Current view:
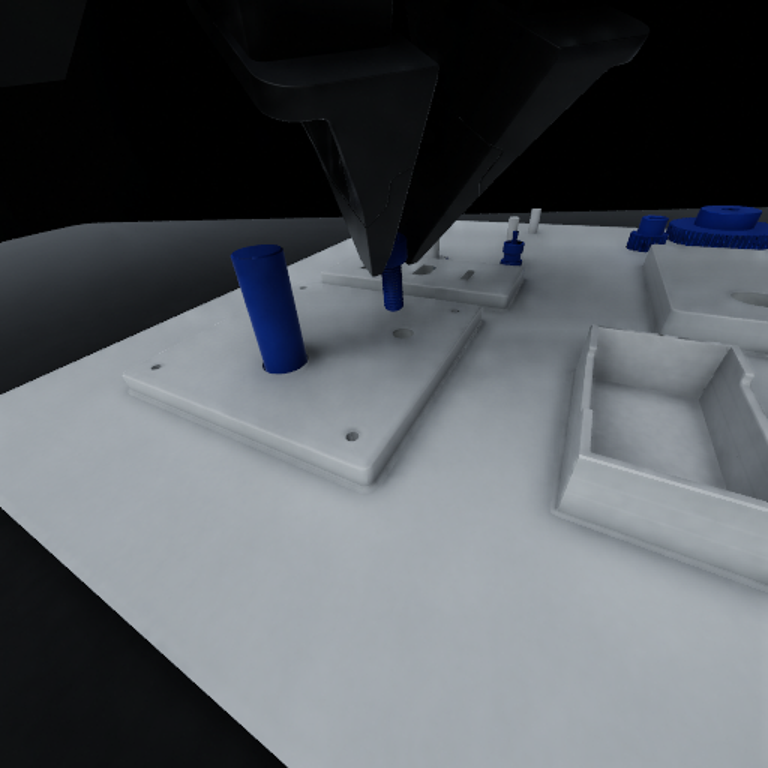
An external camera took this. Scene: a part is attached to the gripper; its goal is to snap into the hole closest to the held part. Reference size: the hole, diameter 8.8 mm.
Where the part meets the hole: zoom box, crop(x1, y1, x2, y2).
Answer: crop(340, 240, 490, 390)
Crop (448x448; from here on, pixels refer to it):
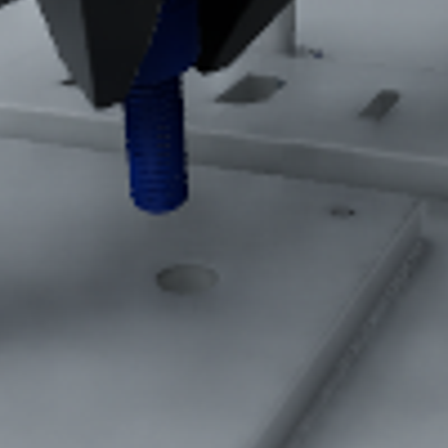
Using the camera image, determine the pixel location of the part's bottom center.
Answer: (159,197)
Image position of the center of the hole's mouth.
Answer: (187,277)
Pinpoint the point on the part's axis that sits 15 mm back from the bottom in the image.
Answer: (152,97)
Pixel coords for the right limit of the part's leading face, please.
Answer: (188,195)
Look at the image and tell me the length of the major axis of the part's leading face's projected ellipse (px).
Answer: 58 px
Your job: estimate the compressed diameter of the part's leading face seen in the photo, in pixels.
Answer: 32 px
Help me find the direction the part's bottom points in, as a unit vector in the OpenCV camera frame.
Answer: [0.08, 0.70, 0.71]
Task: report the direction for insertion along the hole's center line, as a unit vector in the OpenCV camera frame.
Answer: [0.06, 0.81, 0.59]
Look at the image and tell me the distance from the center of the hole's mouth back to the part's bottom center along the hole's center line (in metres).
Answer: 0.0100 m
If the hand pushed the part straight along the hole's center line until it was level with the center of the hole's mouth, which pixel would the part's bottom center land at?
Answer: (162,261)
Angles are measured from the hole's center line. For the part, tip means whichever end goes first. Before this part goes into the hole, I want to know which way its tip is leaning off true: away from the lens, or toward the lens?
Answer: Away from the lens
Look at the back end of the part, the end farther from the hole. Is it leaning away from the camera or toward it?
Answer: Toward it
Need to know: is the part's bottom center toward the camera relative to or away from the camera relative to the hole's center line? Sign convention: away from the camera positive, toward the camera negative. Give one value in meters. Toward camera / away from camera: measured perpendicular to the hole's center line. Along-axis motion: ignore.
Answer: 0.0052
